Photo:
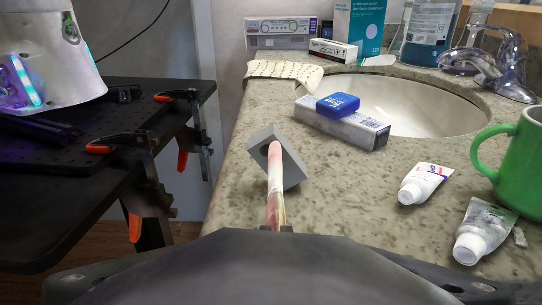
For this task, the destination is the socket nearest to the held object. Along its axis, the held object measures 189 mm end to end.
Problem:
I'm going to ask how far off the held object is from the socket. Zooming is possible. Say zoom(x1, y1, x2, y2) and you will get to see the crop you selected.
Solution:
zoom(220, 90, 320, 190)
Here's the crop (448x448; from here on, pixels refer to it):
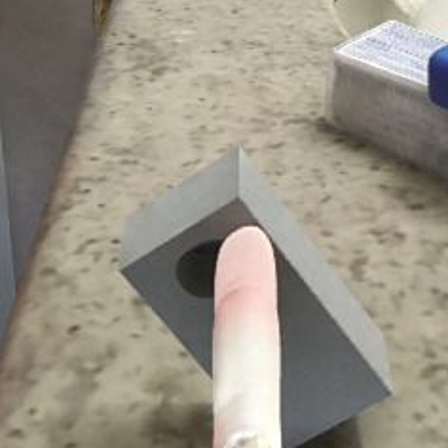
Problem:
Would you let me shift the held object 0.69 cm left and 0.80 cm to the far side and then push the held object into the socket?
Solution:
Yes. It's already straight, so go ahead.
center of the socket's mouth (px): [211, 269]
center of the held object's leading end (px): [245, 238]
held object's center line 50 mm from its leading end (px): [245, 380]
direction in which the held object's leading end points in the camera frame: [0.01, -0.51, 0.86]
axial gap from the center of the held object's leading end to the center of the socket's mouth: 0.12 cm
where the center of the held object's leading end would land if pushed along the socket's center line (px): [245, 235]
